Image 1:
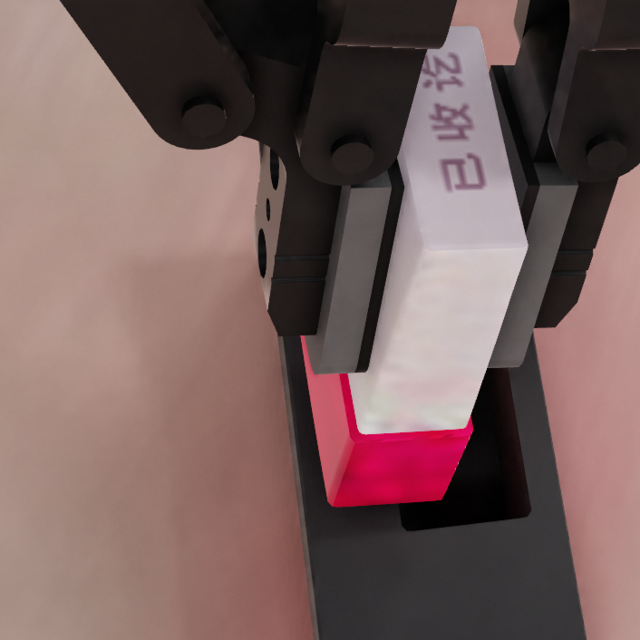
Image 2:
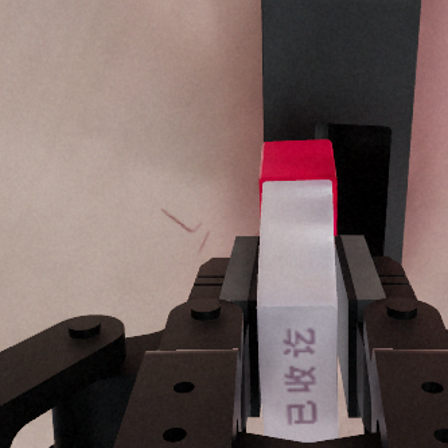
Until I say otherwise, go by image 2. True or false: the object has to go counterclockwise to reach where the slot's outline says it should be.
False.
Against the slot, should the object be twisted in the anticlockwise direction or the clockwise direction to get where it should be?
clockwise
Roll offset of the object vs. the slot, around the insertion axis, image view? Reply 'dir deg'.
ccw 2
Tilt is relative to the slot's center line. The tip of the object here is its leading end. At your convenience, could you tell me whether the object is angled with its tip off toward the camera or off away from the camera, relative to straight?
Away
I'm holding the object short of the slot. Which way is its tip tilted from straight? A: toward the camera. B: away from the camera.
B
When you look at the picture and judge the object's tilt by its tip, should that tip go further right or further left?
The tip should go further right.
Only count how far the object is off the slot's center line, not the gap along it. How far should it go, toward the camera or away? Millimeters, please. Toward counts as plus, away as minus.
+3.1 mm
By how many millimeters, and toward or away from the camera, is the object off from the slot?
3.1 mm away from the camera.
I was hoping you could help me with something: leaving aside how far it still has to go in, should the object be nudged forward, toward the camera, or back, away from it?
forward
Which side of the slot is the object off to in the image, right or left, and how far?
Left, 12.3 mm
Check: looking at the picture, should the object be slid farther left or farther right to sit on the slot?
Farther right
